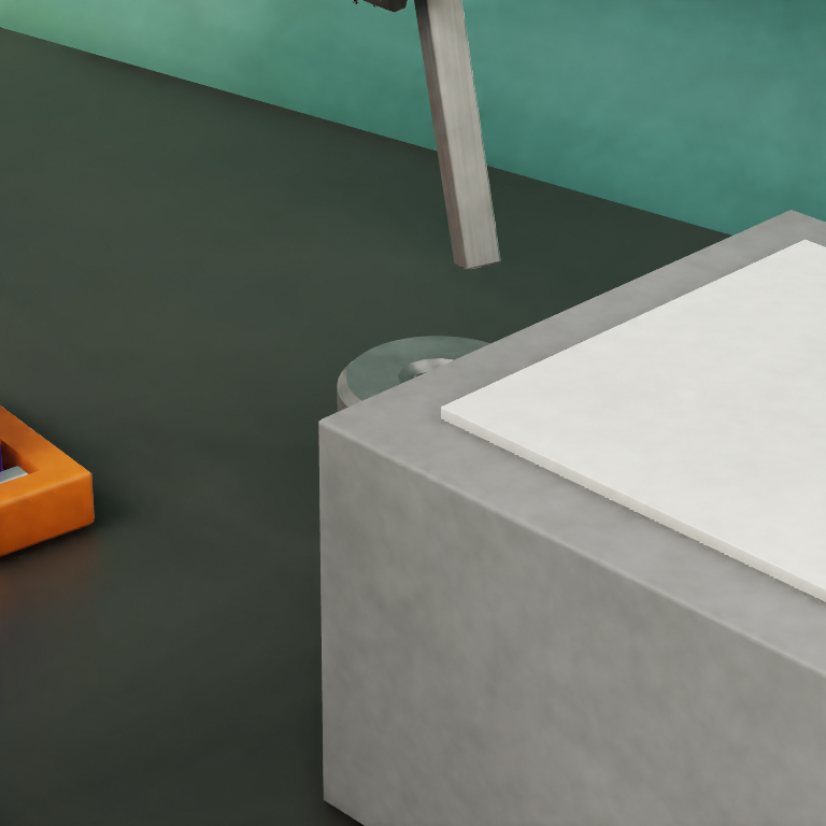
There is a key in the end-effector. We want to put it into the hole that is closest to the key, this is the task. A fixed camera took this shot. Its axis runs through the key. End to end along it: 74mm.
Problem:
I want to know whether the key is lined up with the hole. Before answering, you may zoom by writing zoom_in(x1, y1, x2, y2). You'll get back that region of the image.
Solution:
zoom_in(320, 80, 740, 500)
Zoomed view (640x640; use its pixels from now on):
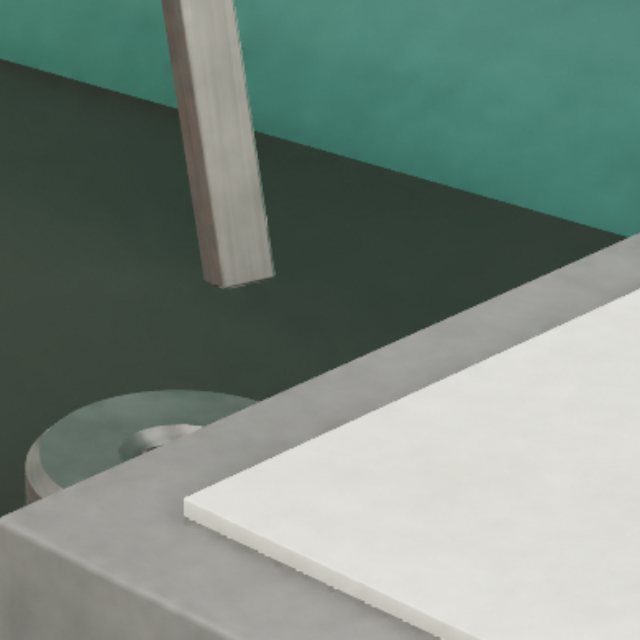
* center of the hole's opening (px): (180, 452)
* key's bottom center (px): (240, 281)
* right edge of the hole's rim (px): (239, 453)
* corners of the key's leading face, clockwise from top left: (203, 283), (256, 271), (277, 279), (223, 291)
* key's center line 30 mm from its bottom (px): (207, 68)
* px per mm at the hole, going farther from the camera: 3.2
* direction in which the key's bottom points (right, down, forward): [0.15, 0.96, 0.25]

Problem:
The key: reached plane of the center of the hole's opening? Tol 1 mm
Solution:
no
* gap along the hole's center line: 26.1 mm
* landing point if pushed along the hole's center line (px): (236, 448)
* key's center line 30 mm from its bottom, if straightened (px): (244, 79)

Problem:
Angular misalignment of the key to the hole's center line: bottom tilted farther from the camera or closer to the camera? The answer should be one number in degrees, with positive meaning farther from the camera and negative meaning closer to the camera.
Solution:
-13

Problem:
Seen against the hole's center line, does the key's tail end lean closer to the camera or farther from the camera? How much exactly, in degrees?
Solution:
farther, 13°

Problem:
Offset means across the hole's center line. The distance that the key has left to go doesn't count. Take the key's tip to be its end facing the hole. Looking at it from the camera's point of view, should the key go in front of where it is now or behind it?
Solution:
front
